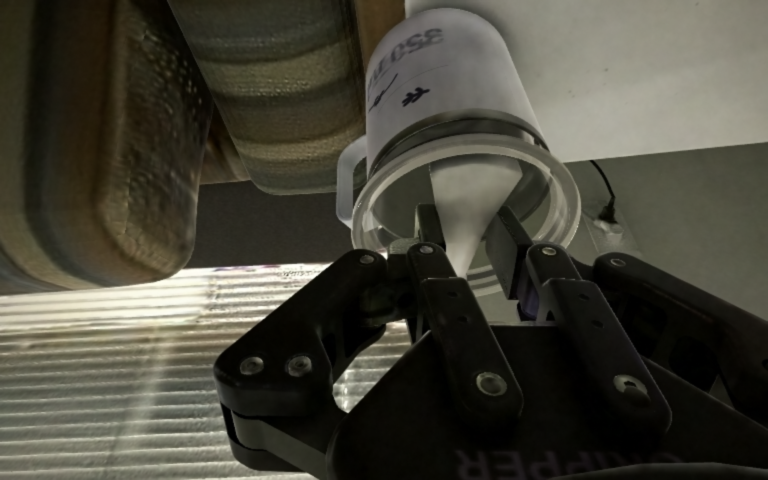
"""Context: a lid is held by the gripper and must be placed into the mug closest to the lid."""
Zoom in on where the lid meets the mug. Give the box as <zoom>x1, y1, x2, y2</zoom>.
<zoom>230, 0, 580, 350</zoom>
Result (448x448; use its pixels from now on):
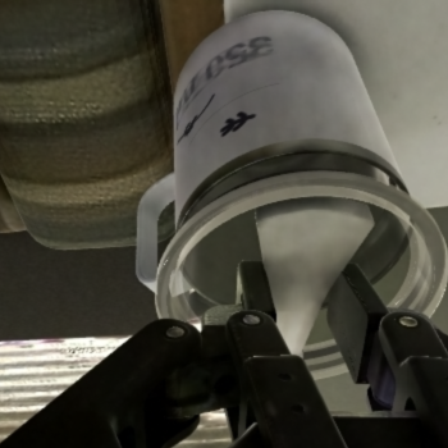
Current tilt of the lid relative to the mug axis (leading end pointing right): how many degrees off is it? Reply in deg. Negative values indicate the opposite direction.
0
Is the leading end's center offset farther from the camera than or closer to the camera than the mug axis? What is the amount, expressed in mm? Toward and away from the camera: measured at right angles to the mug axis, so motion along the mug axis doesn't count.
14 mm closer
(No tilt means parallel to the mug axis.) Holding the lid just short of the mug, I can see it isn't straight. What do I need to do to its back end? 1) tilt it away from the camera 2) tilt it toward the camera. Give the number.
1
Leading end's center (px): (293, 278)
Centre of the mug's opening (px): (292, 248)
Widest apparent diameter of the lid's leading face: 263 px
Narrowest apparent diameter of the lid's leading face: 183 px
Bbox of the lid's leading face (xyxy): [166, 167, 427, 354]
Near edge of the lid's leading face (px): (273, 171)
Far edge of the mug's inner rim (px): (304, 312)
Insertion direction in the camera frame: [-0.03, -0.80, 0.60]
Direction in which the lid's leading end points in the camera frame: [0.00, -0.75, 0.67]
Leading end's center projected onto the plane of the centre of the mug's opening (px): (283, 223)
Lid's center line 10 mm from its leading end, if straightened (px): (298, 302)
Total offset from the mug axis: 14 mm
